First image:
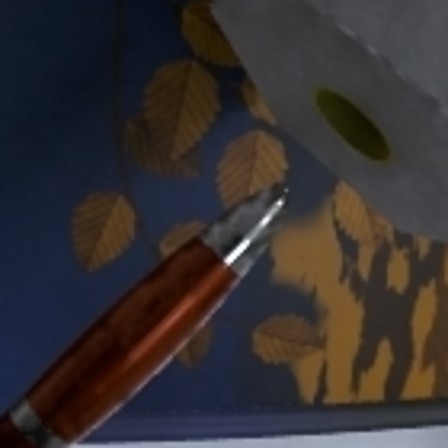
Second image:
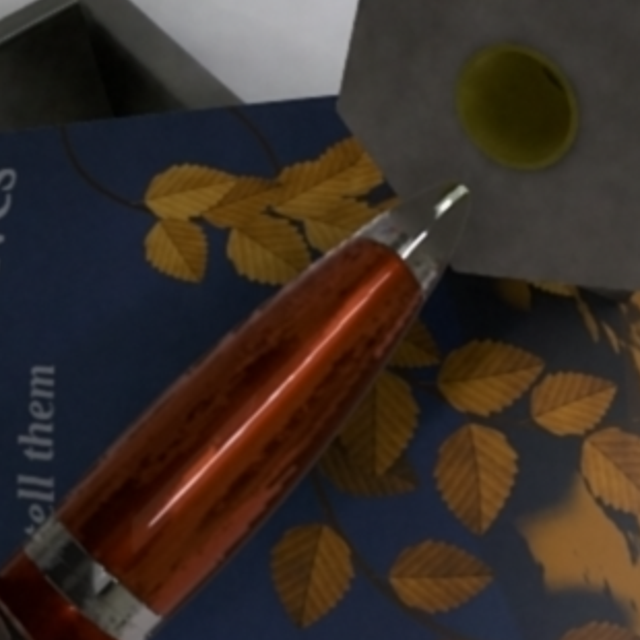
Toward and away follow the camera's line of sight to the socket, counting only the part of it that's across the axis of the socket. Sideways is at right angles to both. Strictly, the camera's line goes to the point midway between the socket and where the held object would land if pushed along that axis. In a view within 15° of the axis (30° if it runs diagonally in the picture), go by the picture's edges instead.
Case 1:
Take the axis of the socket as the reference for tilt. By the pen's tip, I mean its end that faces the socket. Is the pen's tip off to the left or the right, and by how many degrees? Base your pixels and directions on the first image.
The right, 2°
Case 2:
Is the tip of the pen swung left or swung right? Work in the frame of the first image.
It's swung right.
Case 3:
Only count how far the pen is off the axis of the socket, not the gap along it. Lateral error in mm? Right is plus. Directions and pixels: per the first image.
-1 mm
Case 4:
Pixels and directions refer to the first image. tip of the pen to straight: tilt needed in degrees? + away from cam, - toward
+8°
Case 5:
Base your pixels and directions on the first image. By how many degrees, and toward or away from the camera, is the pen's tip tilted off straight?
8 degrees, toward the camera.
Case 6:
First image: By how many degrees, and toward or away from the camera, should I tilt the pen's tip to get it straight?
8 degrees, away from the camera.
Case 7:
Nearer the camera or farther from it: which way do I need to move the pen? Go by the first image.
Nearer the camera.
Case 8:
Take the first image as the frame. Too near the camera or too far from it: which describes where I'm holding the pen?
Too far from it.
